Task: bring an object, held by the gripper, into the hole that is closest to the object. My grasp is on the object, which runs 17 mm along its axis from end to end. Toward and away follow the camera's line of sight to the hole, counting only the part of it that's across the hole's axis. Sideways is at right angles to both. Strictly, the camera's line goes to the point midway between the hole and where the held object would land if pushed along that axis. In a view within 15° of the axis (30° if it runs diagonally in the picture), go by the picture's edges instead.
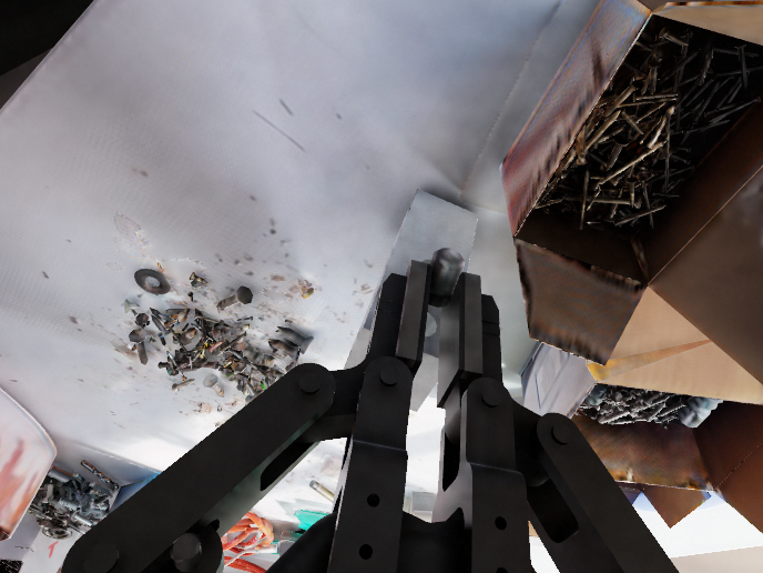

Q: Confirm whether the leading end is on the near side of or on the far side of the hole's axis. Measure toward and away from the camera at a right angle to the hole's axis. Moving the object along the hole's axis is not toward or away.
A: Near side

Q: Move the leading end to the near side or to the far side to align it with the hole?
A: Far side

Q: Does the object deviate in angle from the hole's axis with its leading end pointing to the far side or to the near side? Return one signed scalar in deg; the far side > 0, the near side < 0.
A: -2.2
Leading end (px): x=435, y=296
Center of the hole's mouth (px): x=420, y=322
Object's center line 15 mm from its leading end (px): x=448, y=260
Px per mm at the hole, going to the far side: 2.1
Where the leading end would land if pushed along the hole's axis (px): x=417, y=327
